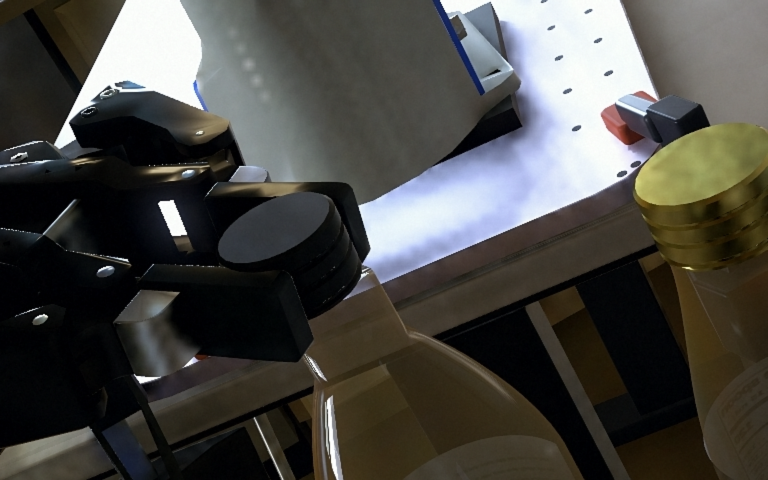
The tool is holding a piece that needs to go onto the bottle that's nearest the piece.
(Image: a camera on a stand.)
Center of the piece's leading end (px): (304, 288)
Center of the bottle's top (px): (327, 298)
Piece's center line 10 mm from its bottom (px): (287, 254)
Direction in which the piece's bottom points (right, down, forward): [0.36, 0.80, 0.48]
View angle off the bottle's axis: 64°
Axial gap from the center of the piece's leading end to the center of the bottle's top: 5 mm
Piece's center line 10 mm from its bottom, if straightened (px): (283, 255)
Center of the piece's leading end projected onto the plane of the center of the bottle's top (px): (313, 303)

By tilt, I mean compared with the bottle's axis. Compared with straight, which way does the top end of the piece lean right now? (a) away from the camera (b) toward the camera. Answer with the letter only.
b

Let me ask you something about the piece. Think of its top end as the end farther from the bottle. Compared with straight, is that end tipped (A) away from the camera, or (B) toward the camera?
B
